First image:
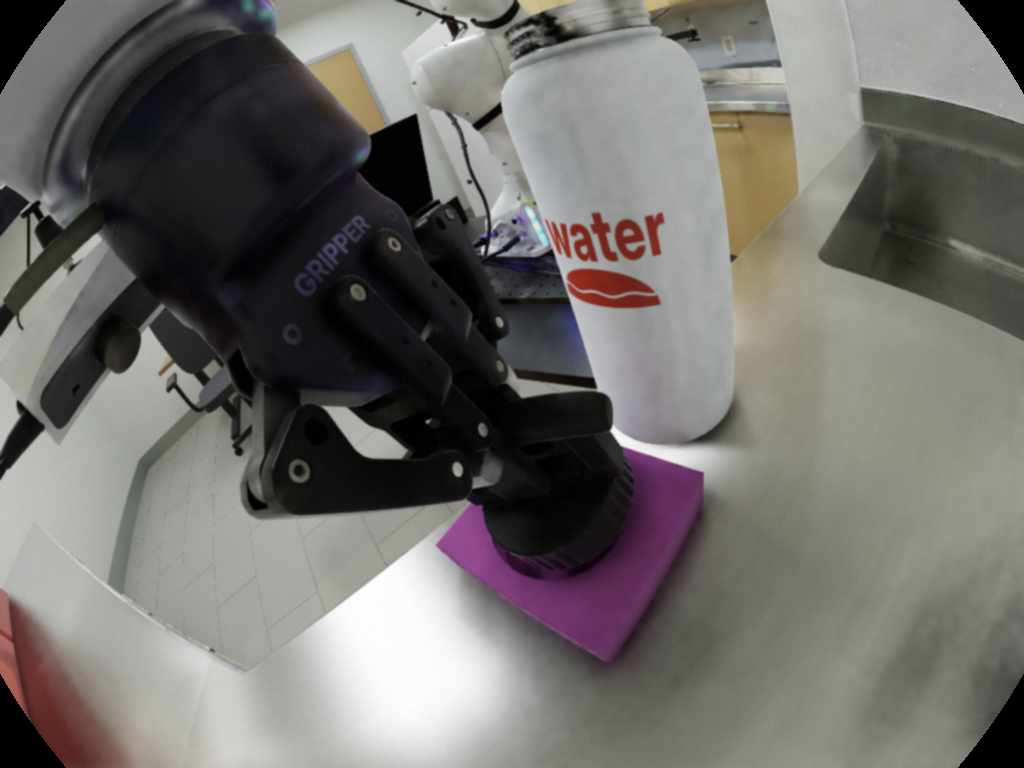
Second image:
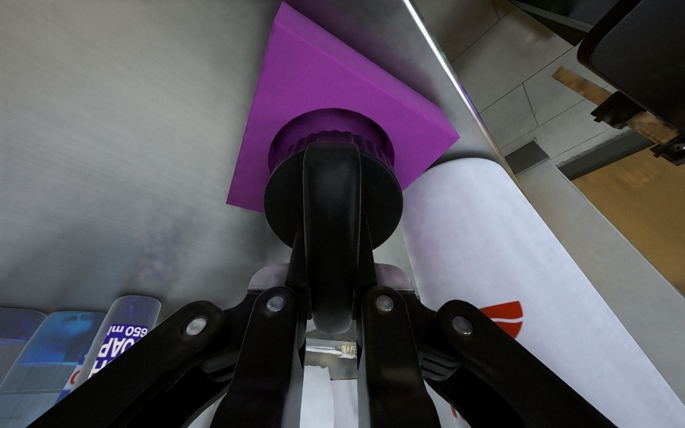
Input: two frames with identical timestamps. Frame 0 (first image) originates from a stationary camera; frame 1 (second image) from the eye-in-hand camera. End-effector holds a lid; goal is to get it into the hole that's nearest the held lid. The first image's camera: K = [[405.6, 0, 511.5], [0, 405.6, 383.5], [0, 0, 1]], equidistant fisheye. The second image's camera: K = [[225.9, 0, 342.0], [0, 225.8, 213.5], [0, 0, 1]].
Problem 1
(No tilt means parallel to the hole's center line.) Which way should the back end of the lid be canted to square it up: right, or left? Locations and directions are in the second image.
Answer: It should be canted right.
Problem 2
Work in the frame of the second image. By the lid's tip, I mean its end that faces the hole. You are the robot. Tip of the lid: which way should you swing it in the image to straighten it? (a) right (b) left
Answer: b
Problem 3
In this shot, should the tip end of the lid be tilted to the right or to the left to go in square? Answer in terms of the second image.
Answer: It should be tilted to the left.
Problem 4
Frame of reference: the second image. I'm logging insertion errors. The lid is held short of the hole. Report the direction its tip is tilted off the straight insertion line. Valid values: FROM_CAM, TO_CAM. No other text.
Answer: FROM_CAM
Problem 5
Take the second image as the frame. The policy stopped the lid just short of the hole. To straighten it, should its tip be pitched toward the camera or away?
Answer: Its tip should be pitched toward the camera.
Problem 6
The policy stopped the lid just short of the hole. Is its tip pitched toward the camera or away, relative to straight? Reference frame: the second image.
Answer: Its tip is pitched away from the camera.
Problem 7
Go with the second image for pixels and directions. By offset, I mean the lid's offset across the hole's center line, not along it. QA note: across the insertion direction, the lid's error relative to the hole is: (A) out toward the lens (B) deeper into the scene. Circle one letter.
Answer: B
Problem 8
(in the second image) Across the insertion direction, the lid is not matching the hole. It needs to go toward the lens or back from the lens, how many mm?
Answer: Toward the lens, 8.2 mm.
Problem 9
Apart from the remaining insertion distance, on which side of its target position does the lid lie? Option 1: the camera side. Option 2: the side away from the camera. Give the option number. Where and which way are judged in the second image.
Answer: 2
